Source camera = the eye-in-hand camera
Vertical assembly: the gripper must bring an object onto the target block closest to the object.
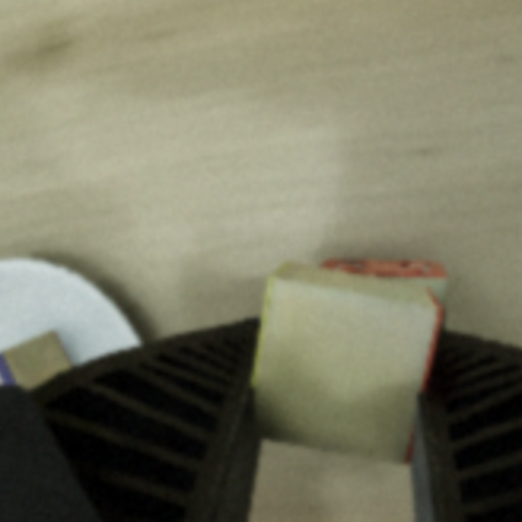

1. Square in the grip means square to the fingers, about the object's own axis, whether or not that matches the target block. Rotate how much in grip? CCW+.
+9°

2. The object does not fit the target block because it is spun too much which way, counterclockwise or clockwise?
clockwise

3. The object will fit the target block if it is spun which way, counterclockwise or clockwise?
counterclockwise

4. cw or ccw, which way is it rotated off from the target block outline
cw

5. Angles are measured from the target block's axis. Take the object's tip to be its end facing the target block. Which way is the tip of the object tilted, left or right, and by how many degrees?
Left, 3 degrees

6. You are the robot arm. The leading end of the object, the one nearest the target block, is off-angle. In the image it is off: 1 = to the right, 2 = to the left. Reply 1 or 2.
2

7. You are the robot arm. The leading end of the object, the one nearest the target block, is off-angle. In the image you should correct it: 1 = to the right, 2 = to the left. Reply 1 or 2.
1

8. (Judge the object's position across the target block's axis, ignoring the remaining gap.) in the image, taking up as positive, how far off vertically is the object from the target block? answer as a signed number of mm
+1.2 mm

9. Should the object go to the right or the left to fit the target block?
It should go to the right.
